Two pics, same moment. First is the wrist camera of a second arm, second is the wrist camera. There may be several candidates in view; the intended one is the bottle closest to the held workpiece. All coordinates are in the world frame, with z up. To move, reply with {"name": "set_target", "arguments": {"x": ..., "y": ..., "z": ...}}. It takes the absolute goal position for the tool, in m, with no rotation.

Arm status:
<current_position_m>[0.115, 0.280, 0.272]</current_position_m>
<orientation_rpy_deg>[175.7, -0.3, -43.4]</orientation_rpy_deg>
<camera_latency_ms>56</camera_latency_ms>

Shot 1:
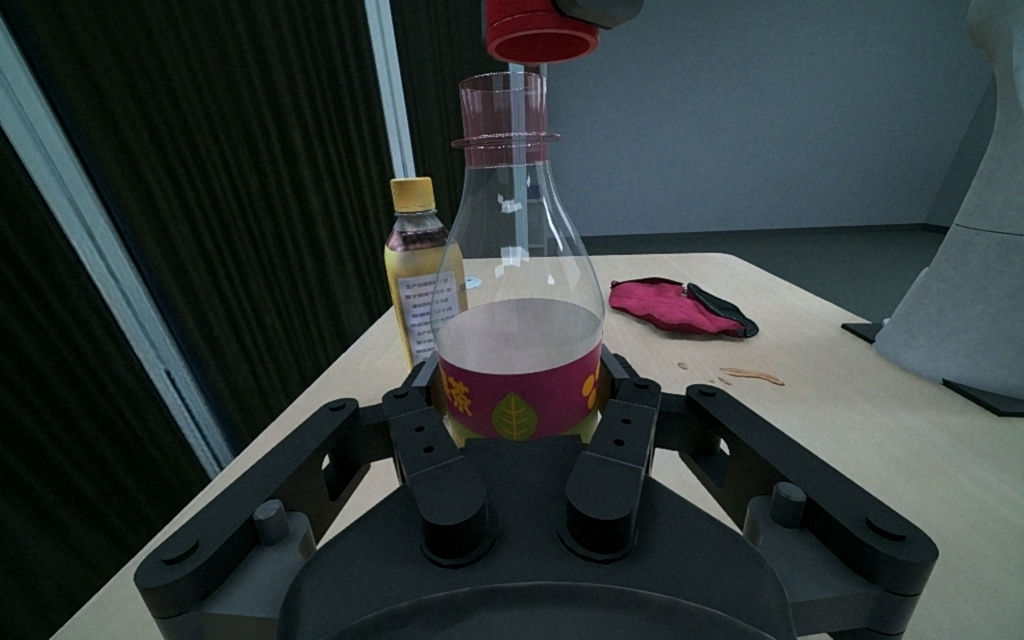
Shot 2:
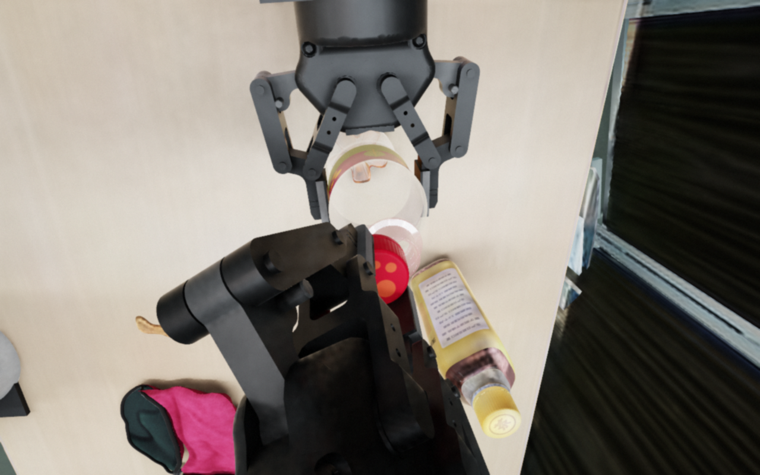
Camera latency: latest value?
56 ms
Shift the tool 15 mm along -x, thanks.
{"name": "set_target", "arguments": {"x": 0.100, "y": 0.280, "z": 0.272}}
